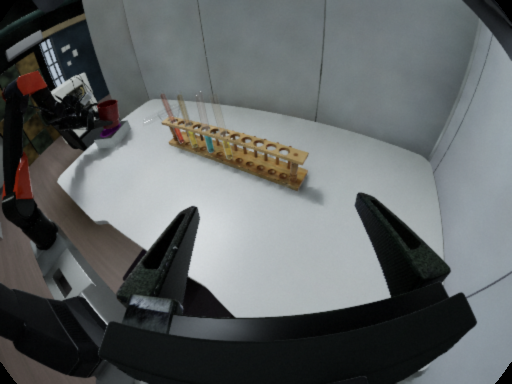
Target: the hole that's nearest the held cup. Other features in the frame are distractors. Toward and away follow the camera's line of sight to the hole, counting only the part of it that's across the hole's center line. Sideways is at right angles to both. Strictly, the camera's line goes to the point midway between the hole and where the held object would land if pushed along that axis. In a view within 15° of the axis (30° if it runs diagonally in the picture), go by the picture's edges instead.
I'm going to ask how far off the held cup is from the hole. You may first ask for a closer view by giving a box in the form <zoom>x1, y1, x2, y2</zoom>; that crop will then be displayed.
<zoom>60, 80, 160, 180</zoom>
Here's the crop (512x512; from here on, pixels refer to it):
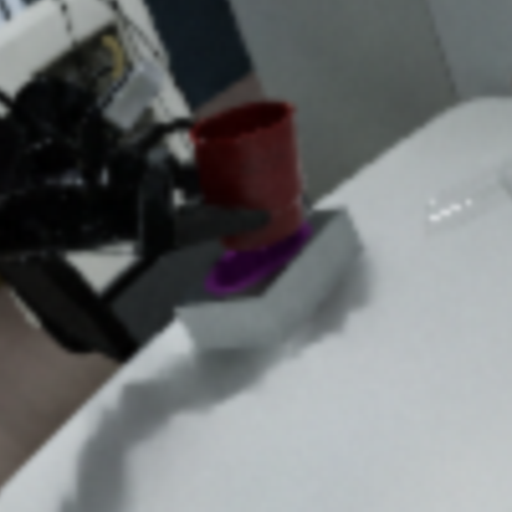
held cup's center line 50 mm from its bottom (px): (250, 168)

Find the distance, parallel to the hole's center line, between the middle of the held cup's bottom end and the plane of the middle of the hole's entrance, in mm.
Can't tell exactly at this size: roughly 0 to 39 mm. A closer look would help.
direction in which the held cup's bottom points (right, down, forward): [-0.16, 0.72, 0.68]
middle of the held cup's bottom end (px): (261, 230)
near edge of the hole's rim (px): (264, 272)
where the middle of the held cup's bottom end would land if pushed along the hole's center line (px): (269, 246)
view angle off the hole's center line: 69.4 deg
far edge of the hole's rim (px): (250, 240)

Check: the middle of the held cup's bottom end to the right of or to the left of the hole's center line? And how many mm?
Unclear from this view: somewhere between 6.0 mm right and 22.0 mm right. A closer look or another angle would help.

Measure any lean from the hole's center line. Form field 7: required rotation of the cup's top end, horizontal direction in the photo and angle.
Left, 13.4°

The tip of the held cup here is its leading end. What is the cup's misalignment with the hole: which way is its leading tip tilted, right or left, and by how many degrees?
Left, 13.4 degrees
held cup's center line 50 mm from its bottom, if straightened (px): (235, 174)
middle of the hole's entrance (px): (257, 255)
